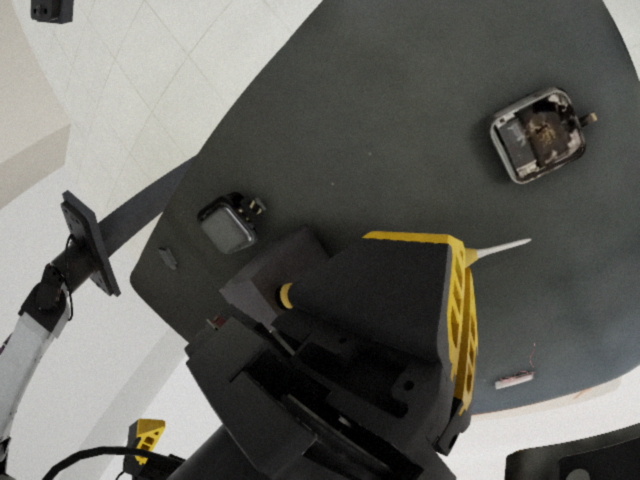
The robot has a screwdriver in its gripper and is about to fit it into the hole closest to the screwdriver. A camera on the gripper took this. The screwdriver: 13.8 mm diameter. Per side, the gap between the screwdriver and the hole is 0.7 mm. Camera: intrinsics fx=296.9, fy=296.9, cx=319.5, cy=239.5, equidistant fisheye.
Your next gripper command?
Tilt the screwdriver's back end 3° up in the image and 9° towards the camera, pivoting on its leading end. Move the screwdriver 0.5 mm down in the image and 2.7 mm away from the camera. Then push it straight in.
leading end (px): [286, 296]
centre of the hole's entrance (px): [285, 297]
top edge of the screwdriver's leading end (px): [284, 284]
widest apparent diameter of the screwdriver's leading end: 24 px
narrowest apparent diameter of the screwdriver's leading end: 15 px
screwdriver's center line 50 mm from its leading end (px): [368, 280]
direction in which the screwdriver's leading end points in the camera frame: [-0.83, 0.25, 0.49]
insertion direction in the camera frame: [-0.74, 0.30, 0.61]
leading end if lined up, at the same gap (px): [290, 296]
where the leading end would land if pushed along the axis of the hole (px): [281, 297]
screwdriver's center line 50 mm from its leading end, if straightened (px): [360, 276]
